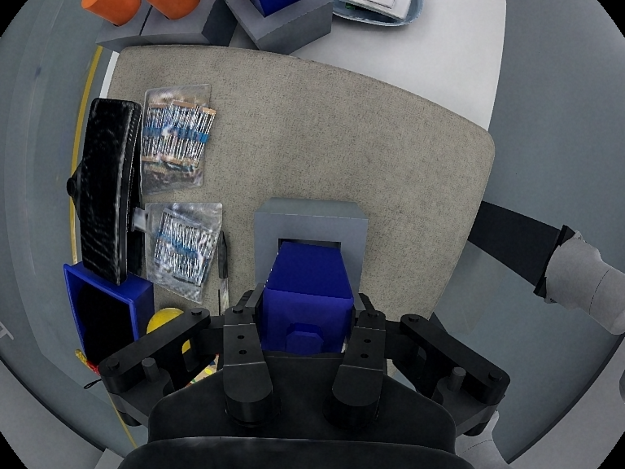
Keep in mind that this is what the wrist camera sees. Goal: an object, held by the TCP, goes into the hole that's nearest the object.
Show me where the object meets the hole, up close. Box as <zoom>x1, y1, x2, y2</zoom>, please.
<zoom>180, 190, 410, 420</zoom>
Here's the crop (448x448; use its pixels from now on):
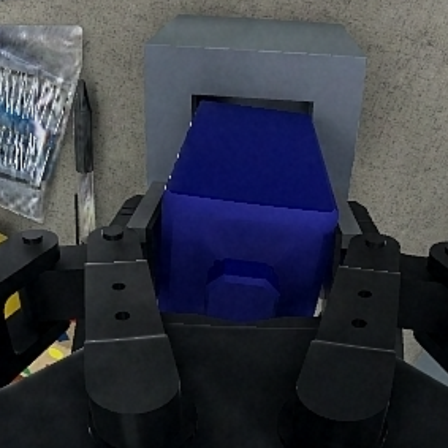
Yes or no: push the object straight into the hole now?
No. Turn the object 4° counterclockwise, as seen from its rear end. Then push it straight in.
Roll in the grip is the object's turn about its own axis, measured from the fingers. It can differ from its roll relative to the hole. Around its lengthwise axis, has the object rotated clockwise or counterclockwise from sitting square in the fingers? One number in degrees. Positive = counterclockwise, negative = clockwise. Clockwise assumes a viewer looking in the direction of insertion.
-6
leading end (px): (248, 158)
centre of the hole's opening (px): (249, 153)
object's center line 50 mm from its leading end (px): (244, 221)
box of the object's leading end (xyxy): [190, 99, 311, 211]
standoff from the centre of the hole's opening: 6 mm
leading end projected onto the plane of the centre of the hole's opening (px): (249, 152)
